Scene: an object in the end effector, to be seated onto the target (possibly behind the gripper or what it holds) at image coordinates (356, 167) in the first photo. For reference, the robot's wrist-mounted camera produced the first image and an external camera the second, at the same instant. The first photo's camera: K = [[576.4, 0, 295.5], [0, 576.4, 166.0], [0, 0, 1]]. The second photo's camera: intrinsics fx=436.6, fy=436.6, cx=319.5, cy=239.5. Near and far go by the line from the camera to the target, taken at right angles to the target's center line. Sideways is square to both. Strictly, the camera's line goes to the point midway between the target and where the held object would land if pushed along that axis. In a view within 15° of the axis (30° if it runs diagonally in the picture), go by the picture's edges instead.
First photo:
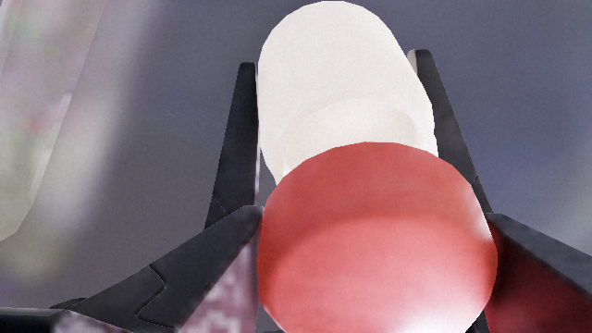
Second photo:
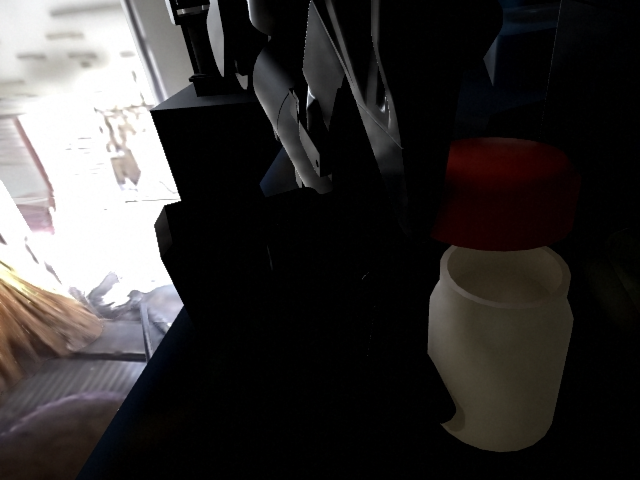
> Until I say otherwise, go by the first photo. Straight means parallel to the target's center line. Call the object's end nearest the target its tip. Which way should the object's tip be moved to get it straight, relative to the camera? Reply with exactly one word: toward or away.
away
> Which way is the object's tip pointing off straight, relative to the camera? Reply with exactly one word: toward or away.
toward
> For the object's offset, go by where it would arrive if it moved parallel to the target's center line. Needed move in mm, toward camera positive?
7 mm
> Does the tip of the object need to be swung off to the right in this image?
No.
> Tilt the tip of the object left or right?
Left
